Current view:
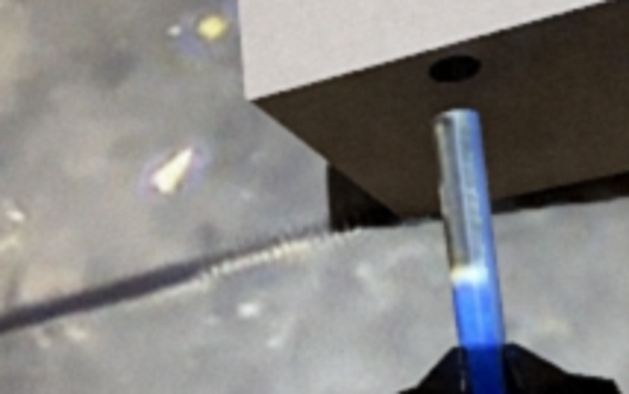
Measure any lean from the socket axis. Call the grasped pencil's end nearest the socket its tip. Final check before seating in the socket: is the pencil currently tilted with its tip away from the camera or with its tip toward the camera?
It is tilted with its tip 9° toward the camera.
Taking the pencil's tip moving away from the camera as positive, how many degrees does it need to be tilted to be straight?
9°
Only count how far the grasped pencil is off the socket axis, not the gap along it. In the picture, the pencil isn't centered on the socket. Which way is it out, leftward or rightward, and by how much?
Leftward, 1 mm
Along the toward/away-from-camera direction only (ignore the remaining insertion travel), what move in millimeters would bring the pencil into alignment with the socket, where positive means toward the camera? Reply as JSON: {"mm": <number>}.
{"mm": 4}
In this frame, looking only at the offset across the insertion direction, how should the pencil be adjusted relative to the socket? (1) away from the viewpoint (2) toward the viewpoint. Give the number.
2
